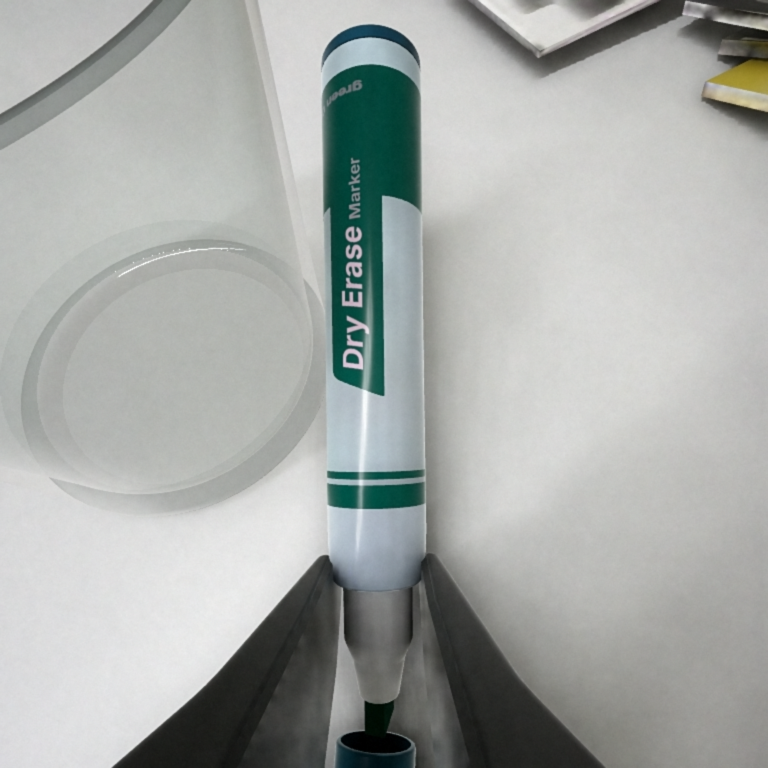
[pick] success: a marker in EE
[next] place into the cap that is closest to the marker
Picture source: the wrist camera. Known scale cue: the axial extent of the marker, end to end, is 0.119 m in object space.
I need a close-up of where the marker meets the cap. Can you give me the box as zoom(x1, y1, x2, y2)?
zoom(230, 418, 580, 768)
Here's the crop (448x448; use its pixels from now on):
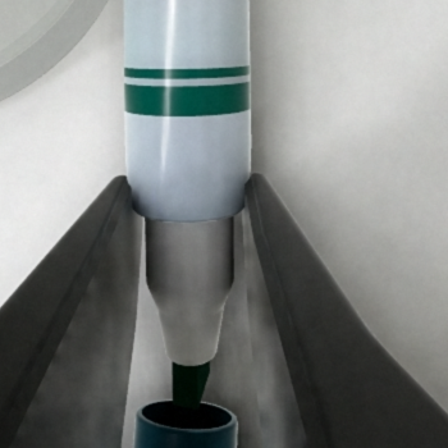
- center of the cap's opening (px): (186, 414)
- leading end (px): (189, 400)
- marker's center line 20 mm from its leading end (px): (187, 232)
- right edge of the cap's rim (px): (231, 417)
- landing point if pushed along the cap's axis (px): (187, 437)
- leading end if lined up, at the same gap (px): (188, 380)
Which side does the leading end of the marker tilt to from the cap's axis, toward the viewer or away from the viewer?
away
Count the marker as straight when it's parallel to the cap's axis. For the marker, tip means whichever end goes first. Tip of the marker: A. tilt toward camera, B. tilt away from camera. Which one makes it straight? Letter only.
A
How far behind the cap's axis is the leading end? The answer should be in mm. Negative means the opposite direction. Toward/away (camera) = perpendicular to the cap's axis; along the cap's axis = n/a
-9.2
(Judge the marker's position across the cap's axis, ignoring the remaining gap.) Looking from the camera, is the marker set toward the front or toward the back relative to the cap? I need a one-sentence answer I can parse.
It is set toward the front.
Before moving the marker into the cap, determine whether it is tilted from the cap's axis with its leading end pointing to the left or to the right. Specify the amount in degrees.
4° right
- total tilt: 16°
